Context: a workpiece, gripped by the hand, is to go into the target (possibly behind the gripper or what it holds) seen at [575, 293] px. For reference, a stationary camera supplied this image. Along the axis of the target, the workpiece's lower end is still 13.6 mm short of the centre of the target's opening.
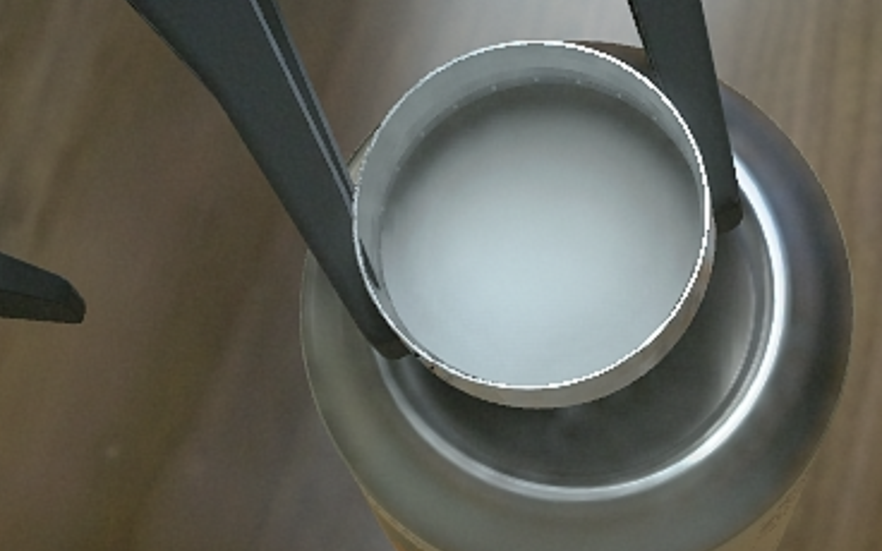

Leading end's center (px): (546, 246)
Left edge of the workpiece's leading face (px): (382, 250)
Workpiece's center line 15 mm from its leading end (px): (532, 217)
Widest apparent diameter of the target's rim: 382 px
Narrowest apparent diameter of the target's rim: 372 px
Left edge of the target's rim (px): (383, 294)
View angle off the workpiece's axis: 14 deg
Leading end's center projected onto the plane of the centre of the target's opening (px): (548, 271)
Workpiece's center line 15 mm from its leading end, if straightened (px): (543, 217)
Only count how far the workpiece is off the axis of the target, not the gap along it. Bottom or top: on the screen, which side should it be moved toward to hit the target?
bottom
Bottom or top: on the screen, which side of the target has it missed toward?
top
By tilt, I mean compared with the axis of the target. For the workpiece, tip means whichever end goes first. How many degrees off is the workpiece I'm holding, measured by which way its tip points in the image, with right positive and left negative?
5°
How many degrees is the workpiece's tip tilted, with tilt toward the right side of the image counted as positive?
5°
